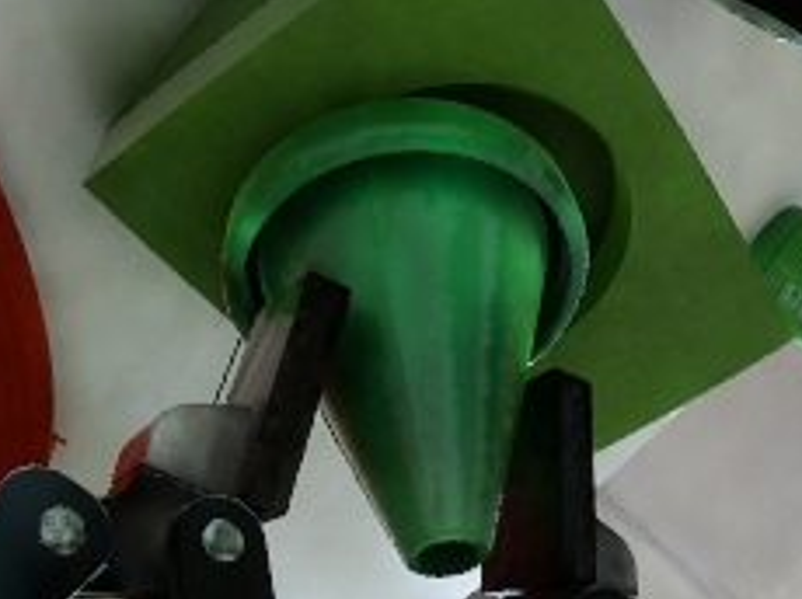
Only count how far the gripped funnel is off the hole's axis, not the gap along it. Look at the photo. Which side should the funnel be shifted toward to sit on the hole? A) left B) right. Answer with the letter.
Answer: B
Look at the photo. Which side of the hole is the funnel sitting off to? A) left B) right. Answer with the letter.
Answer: A
